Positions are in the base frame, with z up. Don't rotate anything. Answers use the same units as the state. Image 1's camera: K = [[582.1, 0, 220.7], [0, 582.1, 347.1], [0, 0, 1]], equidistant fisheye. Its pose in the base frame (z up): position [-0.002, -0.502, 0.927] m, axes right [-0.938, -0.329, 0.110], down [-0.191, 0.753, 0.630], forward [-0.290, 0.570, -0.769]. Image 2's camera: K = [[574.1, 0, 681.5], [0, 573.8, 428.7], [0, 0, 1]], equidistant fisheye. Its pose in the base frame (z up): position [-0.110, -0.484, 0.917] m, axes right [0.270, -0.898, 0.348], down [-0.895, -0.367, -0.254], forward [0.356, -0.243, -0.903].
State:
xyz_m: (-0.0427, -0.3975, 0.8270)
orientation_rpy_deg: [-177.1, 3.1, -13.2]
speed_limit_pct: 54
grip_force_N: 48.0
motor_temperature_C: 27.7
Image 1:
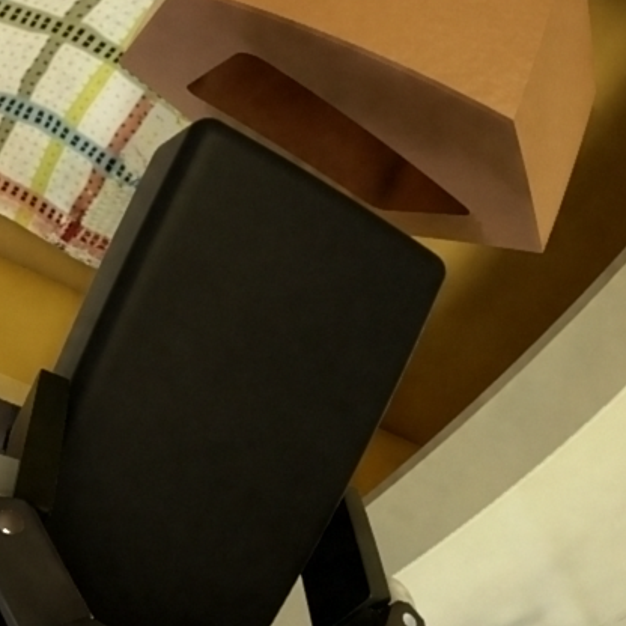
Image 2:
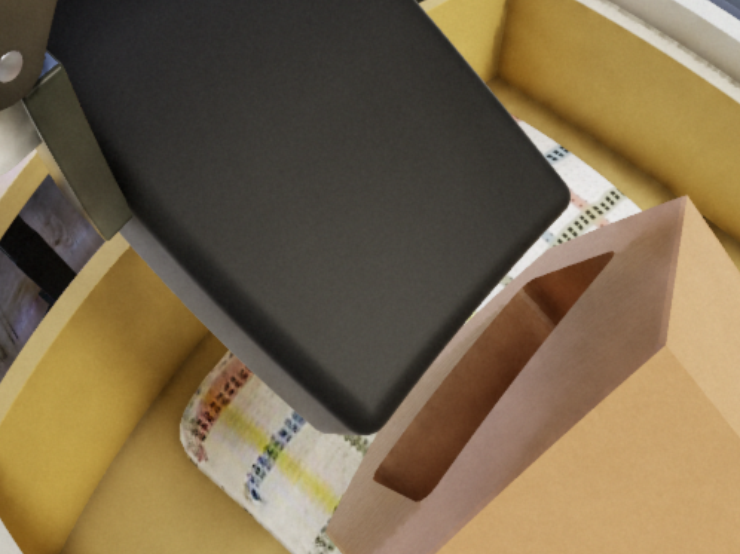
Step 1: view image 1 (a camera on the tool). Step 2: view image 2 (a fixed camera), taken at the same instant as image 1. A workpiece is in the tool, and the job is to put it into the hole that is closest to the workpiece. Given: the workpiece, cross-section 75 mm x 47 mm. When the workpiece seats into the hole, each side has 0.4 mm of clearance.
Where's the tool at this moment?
(-0.0427, -0.3975, 0.8270)
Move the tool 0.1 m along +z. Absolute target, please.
(-0.0427, -0.3975, 0.9270)
